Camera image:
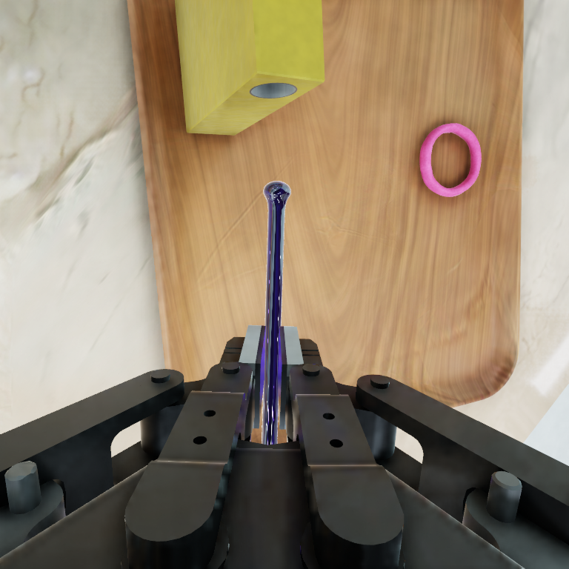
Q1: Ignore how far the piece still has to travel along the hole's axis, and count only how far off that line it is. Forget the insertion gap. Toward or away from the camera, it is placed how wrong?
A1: Too far away from the camera
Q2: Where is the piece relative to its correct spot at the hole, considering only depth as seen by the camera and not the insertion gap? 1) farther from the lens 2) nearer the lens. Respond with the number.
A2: 1
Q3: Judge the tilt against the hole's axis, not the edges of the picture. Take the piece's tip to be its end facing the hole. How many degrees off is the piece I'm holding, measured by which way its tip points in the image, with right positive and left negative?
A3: 5°
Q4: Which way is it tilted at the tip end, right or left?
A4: right
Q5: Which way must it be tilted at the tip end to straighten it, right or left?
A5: left
